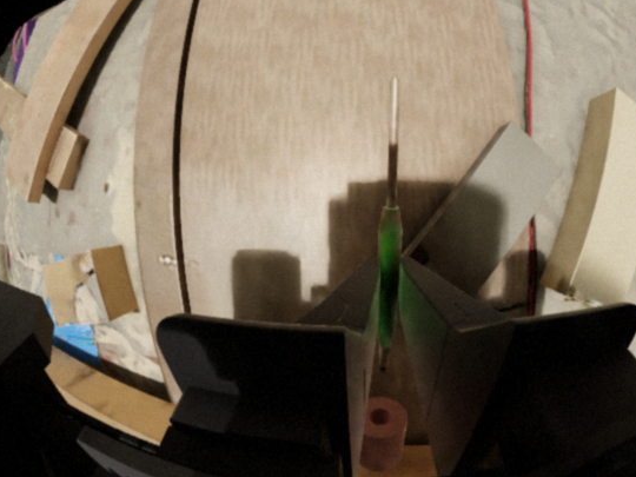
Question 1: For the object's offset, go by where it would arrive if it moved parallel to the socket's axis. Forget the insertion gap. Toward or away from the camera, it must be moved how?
Toward the camera
